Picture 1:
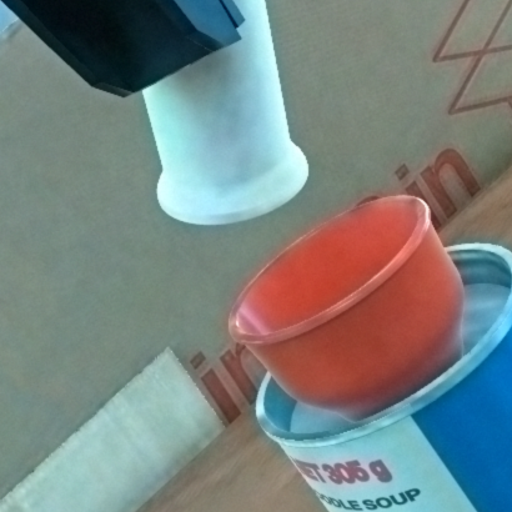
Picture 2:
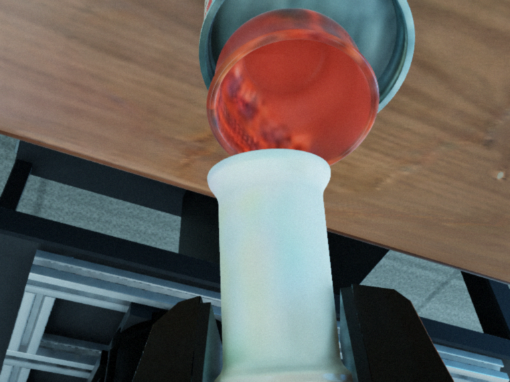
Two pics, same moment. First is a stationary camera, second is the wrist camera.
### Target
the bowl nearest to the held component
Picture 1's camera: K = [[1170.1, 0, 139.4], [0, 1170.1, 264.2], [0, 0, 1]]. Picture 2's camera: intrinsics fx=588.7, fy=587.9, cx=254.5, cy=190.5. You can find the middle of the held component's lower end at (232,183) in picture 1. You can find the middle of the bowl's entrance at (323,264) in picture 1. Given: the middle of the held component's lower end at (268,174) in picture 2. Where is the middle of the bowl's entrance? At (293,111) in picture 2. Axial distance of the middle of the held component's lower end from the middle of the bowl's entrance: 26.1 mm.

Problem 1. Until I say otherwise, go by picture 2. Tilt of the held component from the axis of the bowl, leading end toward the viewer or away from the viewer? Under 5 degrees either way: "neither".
Toward
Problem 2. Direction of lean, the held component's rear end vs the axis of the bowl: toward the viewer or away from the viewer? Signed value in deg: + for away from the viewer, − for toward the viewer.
25.9
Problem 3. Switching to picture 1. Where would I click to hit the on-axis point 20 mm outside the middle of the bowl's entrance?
(269,185)
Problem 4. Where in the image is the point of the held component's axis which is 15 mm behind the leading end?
(217,114)
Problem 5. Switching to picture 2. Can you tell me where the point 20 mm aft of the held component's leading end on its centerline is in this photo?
(274,255)
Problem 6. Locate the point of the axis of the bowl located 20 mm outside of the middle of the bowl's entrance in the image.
(299,157)
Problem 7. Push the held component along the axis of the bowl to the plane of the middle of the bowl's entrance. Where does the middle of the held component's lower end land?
(263,111)
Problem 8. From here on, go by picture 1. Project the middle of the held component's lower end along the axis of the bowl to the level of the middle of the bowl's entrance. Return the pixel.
(305,288)
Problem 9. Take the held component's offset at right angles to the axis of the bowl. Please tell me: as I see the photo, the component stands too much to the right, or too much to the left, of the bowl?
Too much to the left
